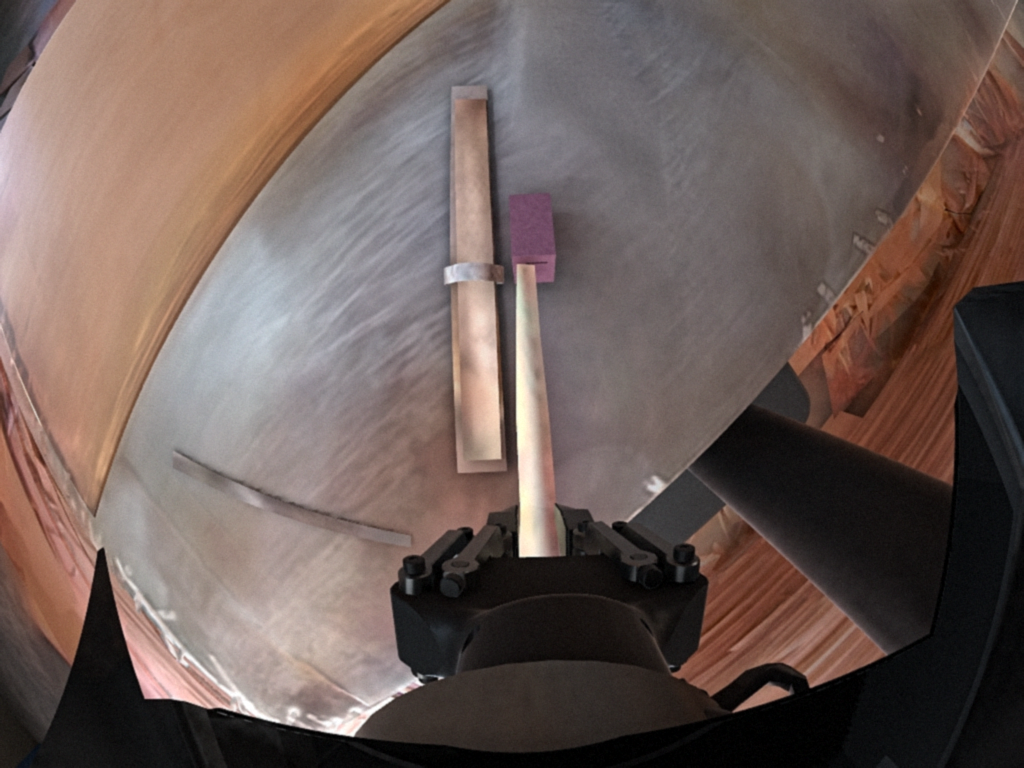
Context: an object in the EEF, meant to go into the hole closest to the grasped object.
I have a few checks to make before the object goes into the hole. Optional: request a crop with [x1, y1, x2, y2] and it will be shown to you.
[480, 240, 580, 340]
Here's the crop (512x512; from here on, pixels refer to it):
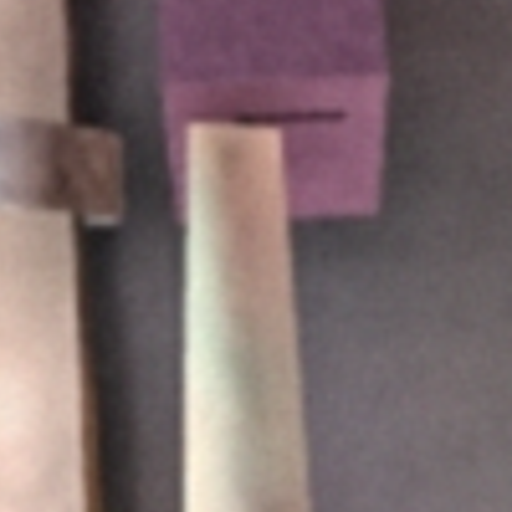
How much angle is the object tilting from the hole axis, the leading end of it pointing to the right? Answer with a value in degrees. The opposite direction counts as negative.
0
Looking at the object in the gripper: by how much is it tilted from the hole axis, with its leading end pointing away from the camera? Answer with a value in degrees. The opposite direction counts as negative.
9
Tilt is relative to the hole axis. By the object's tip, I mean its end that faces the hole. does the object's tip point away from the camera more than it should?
yes
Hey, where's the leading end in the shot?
(234, 125)
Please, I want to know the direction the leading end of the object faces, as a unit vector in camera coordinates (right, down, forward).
[-0.02, -0.92, 0.39]
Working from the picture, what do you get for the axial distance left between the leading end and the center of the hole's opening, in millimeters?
1.1 mm
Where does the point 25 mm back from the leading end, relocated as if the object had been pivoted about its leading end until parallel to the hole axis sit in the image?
(243, 299)
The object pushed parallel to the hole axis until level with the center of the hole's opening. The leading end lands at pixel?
(233, 118)
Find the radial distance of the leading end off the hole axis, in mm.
7.3 mm
